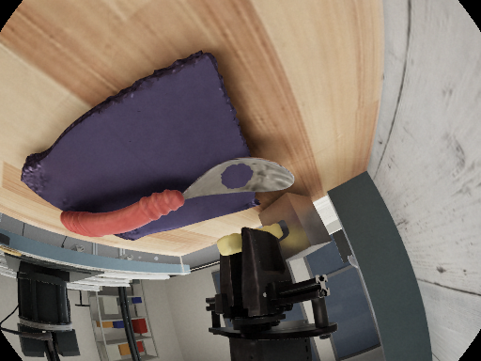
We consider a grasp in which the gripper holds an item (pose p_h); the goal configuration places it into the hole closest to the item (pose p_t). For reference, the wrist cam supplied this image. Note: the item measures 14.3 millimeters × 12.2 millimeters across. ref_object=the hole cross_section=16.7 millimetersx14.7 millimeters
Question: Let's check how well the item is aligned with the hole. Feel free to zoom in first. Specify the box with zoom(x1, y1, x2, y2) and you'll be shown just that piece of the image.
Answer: zoom(200, 200, 300, 300)
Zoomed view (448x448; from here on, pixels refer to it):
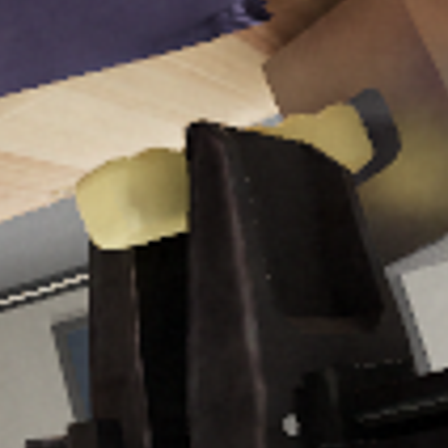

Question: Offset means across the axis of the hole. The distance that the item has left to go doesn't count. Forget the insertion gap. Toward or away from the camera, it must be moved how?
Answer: Toward the camera

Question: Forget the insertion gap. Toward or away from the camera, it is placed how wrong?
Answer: Too far away from the camera

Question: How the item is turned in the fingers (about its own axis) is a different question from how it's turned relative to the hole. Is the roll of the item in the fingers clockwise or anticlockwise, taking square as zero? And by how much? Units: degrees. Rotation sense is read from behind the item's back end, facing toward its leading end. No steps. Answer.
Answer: Anticlockwise, 3.6°

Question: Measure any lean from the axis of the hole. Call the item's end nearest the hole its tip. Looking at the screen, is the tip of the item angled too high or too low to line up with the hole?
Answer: Too high

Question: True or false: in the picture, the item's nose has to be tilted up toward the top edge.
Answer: False

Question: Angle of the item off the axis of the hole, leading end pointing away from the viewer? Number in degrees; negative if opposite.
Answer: 1.0

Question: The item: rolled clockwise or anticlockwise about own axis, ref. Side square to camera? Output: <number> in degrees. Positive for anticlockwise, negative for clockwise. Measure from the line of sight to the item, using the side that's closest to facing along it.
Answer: 12.8

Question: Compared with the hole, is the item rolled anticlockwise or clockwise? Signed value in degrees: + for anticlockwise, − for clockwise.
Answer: -1.9
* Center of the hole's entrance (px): (358, 139)
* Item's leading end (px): (342, 143)
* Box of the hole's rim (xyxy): [317, 88, 401, 189]
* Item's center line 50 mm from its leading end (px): (125, 199)
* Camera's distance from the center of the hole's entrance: 15.8 cm
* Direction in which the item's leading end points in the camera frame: [0.72, 0.04, 0.69]
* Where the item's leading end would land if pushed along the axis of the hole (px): (347, 143)
